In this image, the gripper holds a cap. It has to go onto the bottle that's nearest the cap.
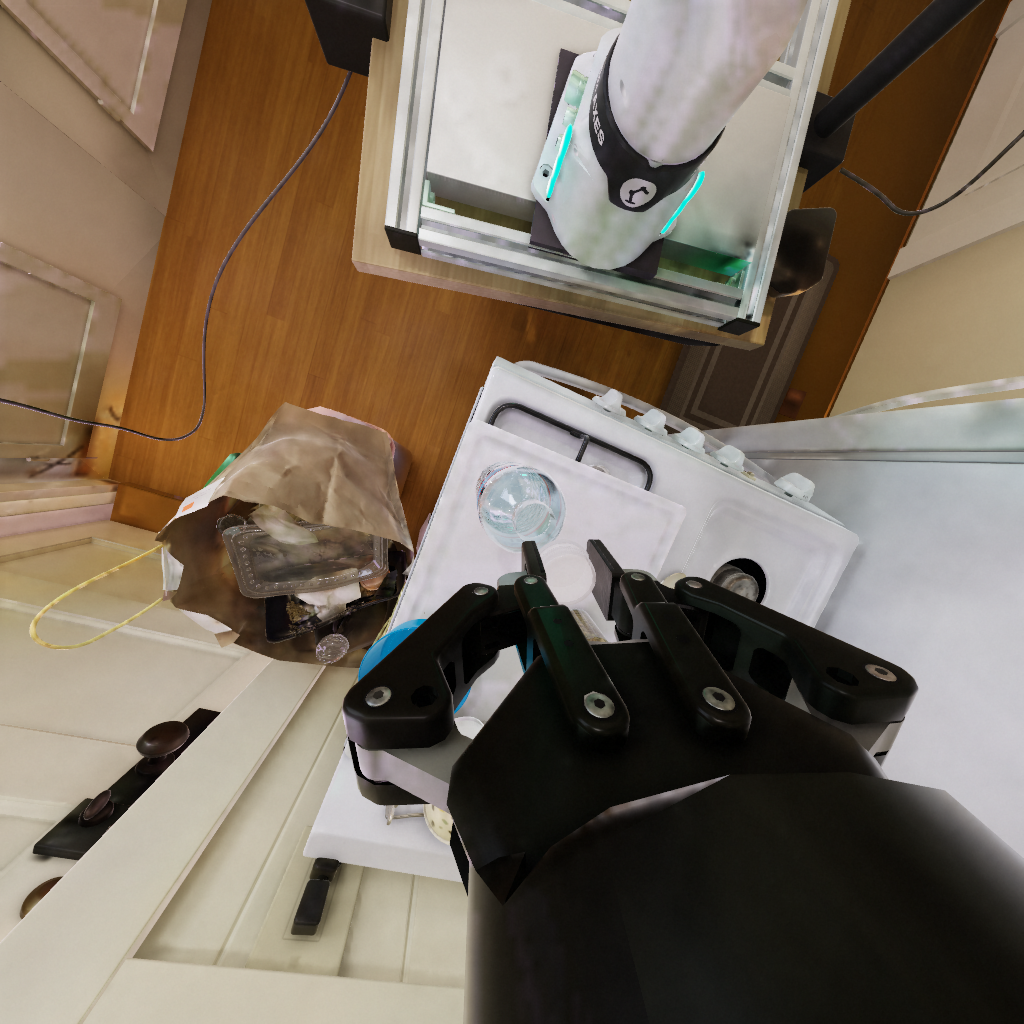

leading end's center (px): (561, 565)
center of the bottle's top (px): (536, 524)
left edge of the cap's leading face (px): (532, 566)
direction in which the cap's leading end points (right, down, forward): [-0.05, -0.32, 0.95]
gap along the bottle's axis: 35.5 mm
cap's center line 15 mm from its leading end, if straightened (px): (570, 576)
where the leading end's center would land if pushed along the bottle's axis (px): (545, 546)
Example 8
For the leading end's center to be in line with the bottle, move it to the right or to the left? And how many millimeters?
left, 5.5 mm
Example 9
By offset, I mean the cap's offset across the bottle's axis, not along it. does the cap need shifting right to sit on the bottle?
no
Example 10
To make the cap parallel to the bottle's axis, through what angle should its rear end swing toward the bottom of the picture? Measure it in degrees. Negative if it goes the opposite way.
-8.9
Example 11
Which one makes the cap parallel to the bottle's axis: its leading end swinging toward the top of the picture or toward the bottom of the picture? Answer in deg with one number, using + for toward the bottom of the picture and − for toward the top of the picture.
8.9
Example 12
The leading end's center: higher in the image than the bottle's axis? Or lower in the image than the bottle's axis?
lower
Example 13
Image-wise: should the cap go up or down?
Up
